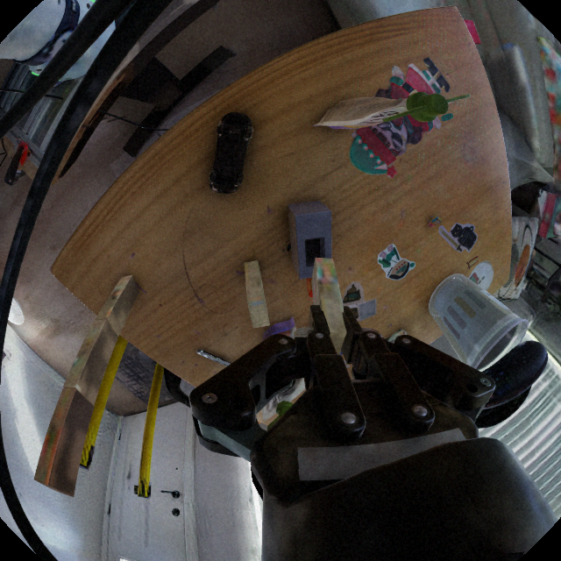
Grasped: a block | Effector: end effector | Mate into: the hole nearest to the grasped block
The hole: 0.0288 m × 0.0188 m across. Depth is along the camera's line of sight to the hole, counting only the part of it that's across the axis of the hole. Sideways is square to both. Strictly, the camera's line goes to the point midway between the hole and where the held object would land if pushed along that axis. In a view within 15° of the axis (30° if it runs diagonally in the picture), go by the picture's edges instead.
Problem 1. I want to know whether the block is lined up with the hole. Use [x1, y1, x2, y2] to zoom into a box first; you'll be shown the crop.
[220, 190, 410, 380]
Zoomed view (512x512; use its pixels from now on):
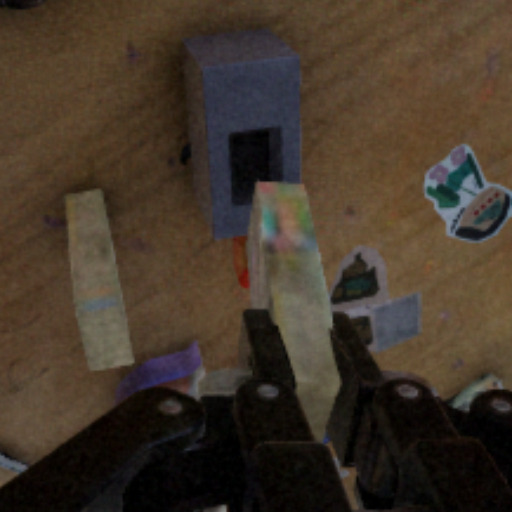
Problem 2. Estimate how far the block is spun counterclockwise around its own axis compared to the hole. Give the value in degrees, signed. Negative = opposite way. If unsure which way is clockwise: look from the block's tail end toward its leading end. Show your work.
Across its leading end, its midline runs from x=250, y=213 to x=298, y=216
Matched to the hole, that would run from x=250, y=216 to x=298, y=213
So it's rolled about 8° clockwise
Final answer: -8
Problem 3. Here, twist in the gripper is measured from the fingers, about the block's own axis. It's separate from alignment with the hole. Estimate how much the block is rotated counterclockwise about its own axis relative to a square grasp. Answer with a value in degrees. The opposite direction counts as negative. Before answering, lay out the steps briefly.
Across its leading end, its midline runs from x=250, y=213 to x=298, y=216
Square in the fingers, that would run from x=250, y=213 to x=298, y=216
So it's rolled about 0°
Final answer: 0
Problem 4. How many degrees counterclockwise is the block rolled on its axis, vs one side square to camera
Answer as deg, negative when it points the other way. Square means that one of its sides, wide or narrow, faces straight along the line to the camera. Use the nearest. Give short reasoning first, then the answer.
Across its leading end, its midline runs from x=250, y=213 to x=298, y=216
Square to the camera, that would run from x=250, y=218 to x=298, y=211
So it's rolled about 15° clockwise
Final answer: -15
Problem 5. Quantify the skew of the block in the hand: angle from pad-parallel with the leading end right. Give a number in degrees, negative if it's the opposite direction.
1
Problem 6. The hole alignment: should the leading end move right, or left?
right
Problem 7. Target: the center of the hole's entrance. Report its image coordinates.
x=256, y=167
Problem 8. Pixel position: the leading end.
x=274, y=214
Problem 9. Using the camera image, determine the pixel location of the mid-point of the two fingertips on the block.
x=290, y=346
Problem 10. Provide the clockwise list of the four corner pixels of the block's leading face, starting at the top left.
x=255, y=180, x=304, y=183, x=291, y=247, x=245, y=244
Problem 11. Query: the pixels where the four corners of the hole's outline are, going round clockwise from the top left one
x=228, y=133, x=281, y=125, x=282, y=198, x=232, y=207
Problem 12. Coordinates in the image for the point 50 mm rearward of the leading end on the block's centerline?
x=292, y=334
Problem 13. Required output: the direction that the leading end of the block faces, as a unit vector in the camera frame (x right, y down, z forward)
[0.03, -0.64, 0.77]
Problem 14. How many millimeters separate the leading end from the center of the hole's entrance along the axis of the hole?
30.8 mm
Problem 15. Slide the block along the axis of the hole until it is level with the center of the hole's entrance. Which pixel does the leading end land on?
x=247, y=170
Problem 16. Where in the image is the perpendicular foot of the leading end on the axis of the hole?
x=284, y=211
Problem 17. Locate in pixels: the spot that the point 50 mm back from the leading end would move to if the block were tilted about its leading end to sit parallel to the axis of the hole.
x=332, y=314
